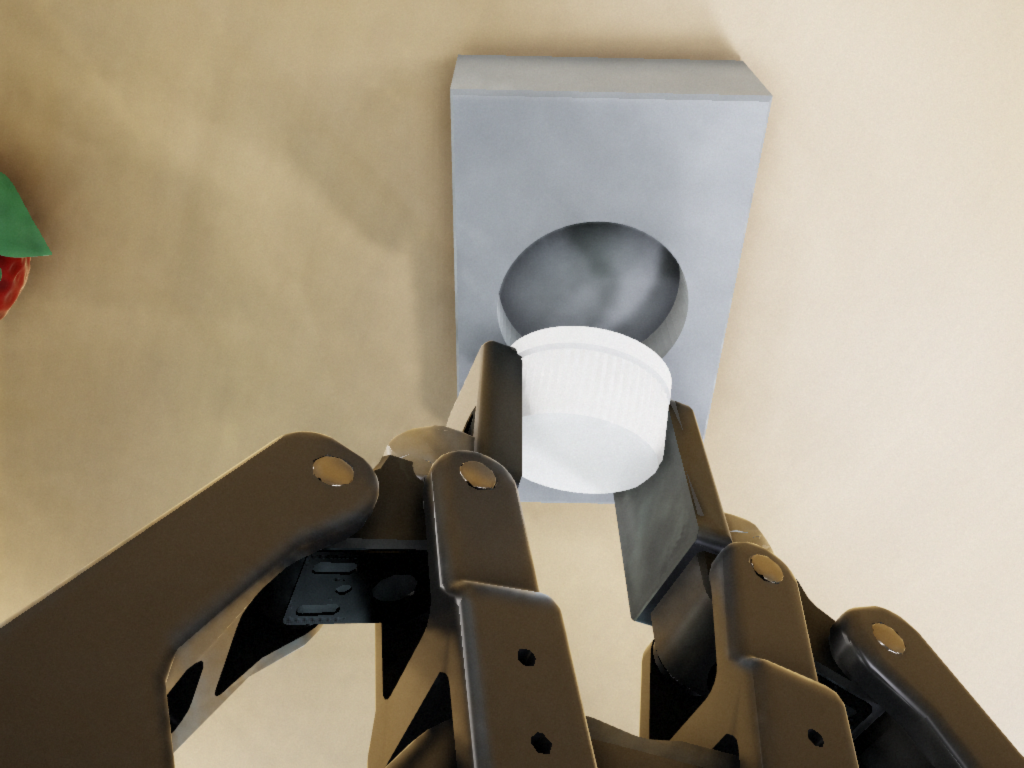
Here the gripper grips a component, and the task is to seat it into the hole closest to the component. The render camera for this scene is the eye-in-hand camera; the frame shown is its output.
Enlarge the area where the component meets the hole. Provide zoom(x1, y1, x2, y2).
zoom(450, 70, 890, 510)
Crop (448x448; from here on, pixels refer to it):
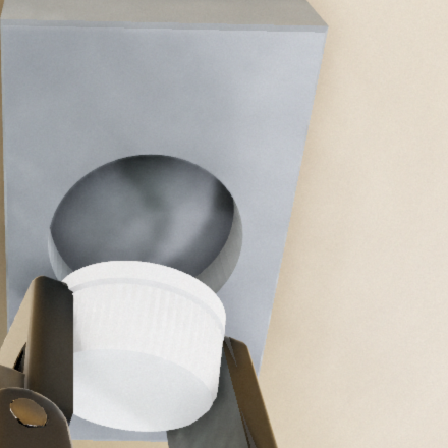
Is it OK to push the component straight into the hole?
No. Swing the component's tail end 13° right and 20° to the near side, pivoting on its leading end. Shift the component 2.9 mm right and 6.9 mm to the near side. Then guide it straight in.
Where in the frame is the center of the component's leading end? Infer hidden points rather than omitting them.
(138, 312)
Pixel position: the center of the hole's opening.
(145, 244)
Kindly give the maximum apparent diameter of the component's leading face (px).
173
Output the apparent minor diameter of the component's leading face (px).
95
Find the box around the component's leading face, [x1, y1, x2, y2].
[53, 259, 225, 356]
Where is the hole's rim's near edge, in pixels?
(133, 155)
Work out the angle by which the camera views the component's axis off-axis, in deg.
57
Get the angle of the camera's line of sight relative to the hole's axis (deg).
31
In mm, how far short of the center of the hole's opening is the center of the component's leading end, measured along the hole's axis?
11.7 mm
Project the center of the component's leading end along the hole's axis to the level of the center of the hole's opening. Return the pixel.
(134, 277)
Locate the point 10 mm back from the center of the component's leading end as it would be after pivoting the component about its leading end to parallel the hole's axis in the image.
(142, 345)
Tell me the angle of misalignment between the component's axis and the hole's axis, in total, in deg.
24
